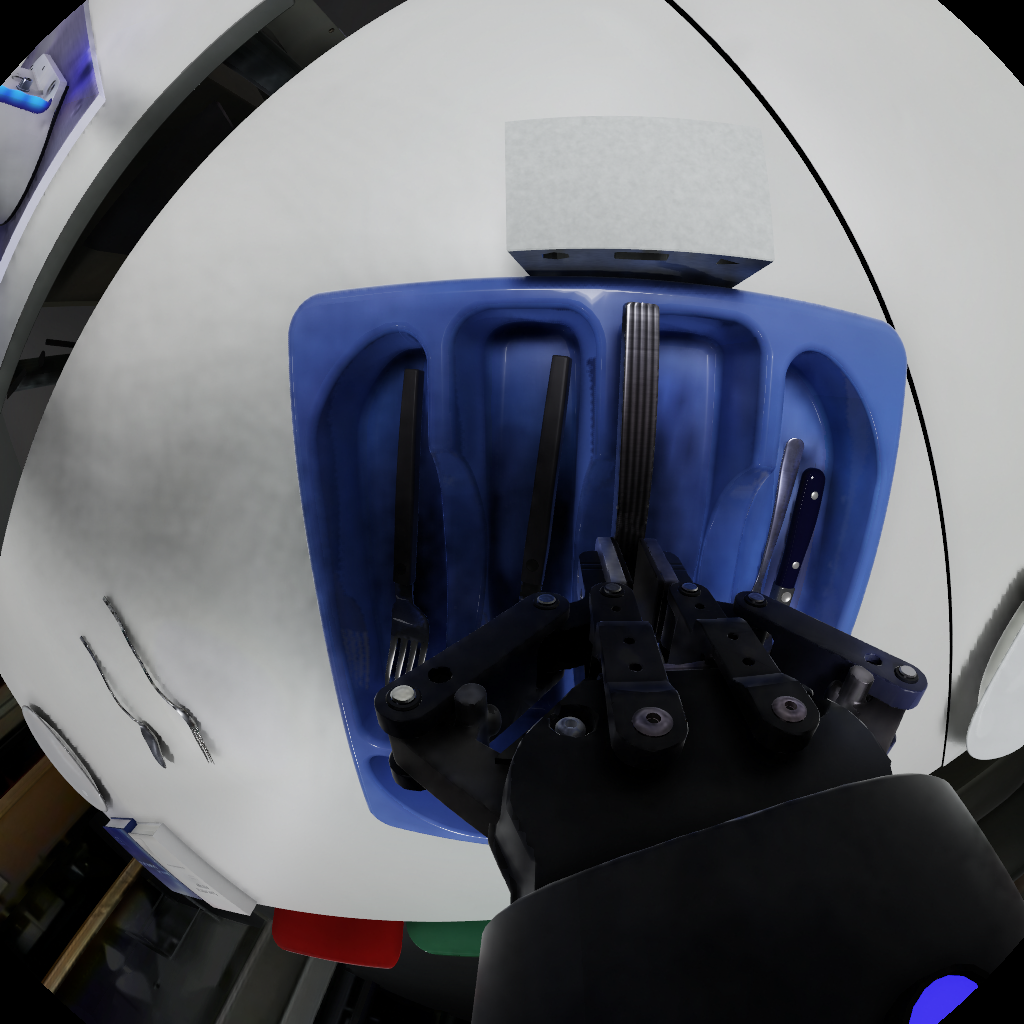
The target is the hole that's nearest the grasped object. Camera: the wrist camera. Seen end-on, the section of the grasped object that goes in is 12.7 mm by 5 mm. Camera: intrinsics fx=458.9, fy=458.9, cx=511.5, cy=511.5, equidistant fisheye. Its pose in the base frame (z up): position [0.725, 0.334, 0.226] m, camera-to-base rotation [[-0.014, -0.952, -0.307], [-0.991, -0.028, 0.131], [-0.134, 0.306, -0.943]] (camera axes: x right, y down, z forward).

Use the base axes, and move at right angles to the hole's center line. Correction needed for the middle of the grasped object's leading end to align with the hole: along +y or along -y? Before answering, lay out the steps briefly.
Move right ≈ 0.4 mm, along [0.00, -0.99, 0.14]
Move farther from the camera ≈ 2.0 mm, along [0.00, -0.14, -0.99]
y: 0.4 × -0.99 + 2.0 × -0.14 = -0.7 mm
So: -y
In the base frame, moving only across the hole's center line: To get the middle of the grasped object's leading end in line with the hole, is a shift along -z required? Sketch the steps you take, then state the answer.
Move right ≈ 0.4 mm, along [0.00, -0.99, 0.14]
Move farther from the camera ≈ 2.0 mm, along [0.00, -0.14, -0.99]
z: 0.4 × 0.14 + 2.0 × -0.99 = -1.9 mm
So: Yes
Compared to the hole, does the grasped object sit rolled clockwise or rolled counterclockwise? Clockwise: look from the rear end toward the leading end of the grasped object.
Clockwise
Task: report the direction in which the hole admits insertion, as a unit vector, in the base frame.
[1.00, 0.00, 0.00]
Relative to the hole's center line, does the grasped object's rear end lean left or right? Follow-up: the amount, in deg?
Left, 1°
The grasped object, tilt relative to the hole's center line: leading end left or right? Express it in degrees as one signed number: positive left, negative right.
-1
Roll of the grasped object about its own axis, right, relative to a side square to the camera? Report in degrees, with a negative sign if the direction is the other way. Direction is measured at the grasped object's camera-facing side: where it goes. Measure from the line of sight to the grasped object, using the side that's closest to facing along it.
23
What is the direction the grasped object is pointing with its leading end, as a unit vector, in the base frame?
[1.00, -0.02, 0.02]
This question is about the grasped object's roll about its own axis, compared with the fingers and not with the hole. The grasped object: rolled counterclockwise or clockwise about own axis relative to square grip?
Clockwise
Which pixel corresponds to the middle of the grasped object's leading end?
[641, 303]
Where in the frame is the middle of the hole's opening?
[641, 256]
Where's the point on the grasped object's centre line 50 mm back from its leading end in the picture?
[635, 451]
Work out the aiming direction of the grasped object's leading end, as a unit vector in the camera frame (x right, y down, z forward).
[0.00, -0.95, -0.33]
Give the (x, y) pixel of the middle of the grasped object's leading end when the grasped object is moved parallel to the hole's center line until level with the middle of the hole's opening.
[640, 254]
